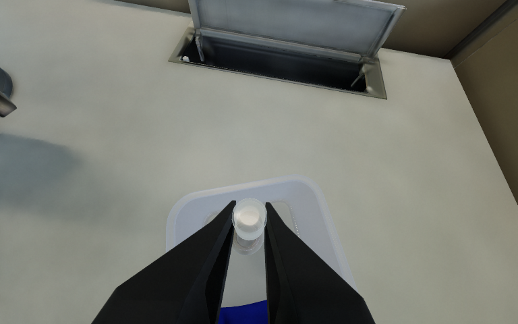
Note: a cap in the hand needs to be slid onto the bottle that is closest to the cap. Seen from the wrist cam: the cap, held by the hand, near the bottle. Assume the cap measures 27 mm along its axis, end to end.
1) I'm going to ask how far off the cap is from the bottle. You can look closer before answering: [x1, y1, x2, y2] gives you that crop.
[190, 180, 290, 280]
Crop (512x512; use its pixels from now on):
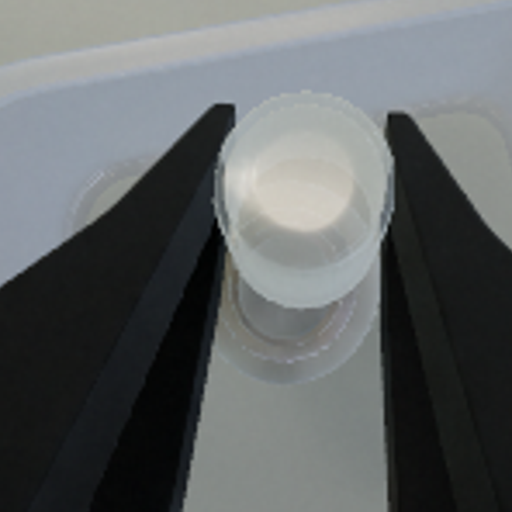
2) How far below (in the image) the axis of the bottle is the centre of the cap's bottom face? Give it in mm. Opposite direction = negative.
-7.9
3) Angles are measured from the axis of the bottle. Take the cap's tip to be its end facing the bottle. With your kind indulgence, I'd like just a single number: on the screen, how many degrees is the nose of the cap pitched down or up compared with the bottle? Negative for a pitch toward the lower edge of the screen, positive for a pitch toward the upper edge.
-9°
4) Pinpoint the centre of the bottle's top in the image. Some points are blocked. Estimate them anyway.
x=285, y=285
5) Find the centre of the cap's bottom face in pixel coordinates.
x=304, y=225
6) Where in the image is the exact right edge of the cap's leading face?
x=379, y=225
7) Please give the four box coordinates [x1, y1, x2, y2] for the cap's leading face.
[228, 150, 379, 308]
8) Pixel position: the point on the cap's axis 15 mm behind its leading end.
x=305, y=200
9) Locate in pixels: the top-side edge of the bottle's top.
x=287, y=233
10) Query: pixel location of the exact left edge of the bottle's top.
x=237, y=285
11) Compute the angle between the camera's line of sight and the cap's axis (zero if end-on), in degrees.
11 degrees
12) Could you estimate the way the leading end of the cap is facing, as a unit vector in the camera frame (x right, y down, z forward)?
[-0.05, 0.54, 0.84]
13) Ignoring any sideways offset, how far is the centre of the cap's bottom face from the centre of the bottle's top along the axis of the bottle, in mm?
Unclear when looking along the axis: about 0 to 6 mm. A side view would help.
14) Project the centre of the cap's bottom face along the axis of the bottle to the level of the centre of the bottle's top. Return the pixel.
x=304, y=226
